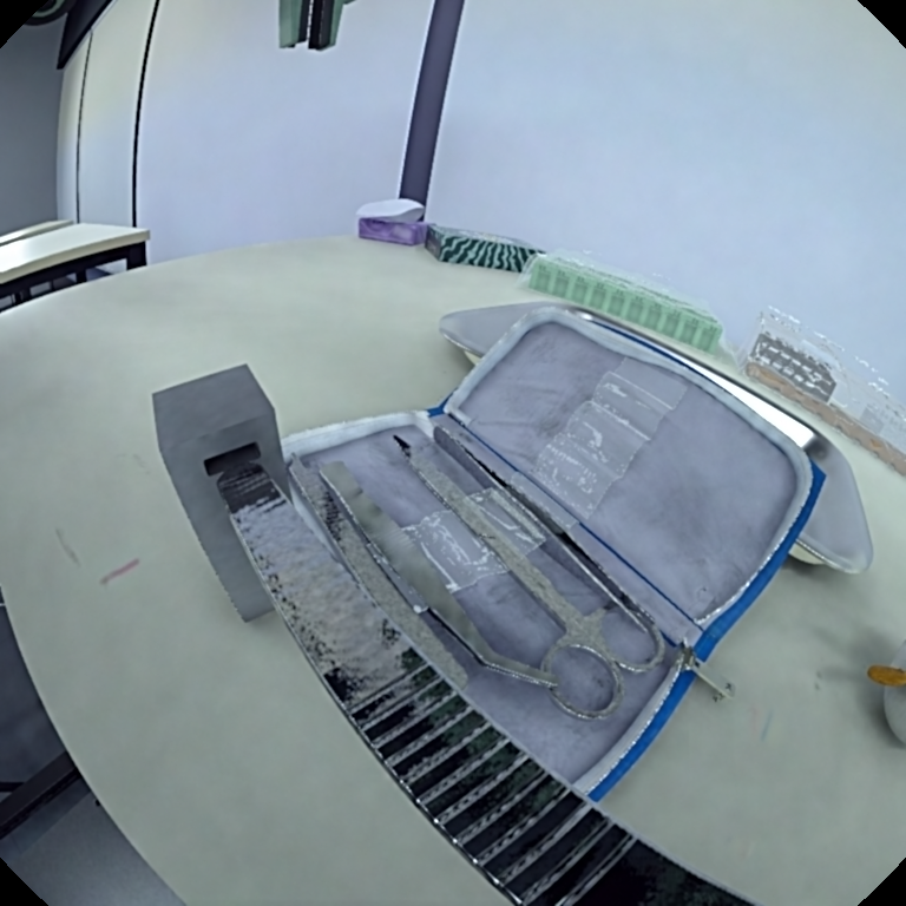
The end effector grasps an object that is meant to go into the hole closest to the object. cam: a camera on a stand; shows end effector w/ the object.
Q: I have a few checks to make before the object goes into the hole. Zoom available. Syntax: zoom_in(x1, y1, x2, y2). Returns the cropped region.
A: zoom_in(120, 390, 340, 610)
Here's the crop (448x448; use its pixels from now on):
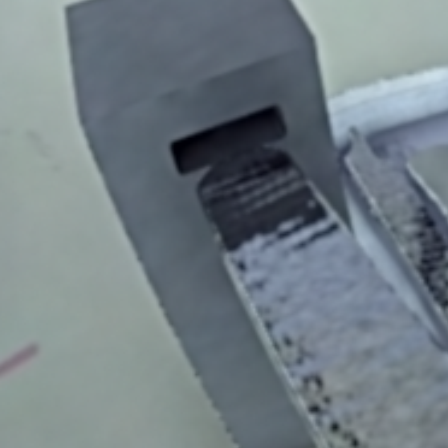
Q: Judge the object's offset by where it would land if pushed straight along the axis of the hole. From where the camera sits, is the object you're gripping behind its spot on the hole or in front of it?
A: Behind
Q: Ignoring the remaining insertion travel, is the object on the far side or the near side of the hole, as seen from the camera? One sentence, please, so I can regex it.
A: It is on the far side.
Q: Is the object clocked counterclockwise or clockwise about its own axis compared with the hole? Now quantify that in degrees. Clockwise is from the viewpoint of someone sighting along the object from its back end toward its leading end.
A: counterclockwise, 2 deg
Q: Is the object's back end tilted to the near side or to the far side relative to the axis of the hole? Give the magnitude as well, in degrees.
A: near side, 18 deg
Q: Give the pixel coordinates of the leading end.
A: (235, 163)
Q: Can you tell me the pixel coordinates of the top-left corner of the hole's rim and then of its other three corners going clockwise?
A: (167, 143), (280, 102), (288, 137), (179, 177)
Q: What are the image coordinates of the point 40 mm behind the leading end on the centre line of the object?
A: (364, 368)
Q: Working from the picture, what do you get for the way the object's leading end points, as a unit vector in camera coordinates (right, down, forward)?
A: [-0.62, -0.27, 0.73]
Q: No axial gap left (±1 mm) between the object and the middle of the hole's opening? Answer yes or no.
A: yes
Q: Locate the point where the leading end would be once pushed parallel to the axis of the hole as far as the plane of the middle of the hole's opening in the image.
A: (234, 159)
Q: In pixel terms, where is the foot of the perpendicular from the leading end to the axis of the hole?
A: (230, 144)
